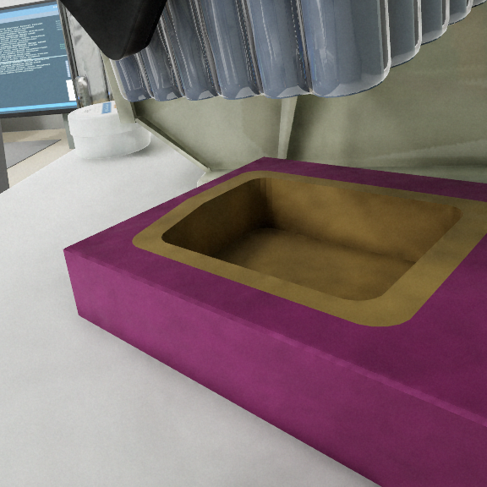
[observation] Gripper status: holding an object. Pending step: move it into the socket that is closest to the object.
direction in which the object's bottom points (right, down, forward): [0.28, 0.83, 0.49]
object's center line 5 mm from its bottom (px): (279, 30)
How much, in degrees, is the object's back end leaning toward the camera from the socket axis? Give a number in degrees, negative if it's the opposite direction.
7.5
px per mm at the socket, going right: 3.6
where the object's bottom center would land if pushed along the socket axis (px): (287, 250)
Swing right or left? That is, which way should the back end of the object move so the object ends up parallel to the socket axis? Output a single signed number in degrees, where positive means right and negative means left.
7.7
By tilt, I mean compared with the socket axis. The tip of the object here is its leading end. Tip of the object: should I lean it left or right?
Left.
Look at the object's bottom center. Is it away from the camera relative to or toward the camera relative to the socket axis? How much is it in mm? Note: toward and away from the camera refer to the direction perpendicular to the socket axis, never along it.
toward, 17.9 mm
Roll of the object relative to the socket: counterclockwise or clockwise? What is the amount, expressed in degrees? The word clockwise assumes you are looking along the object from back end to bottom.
clockwise, 1.4 degrees
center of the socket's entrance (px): (297, 222)
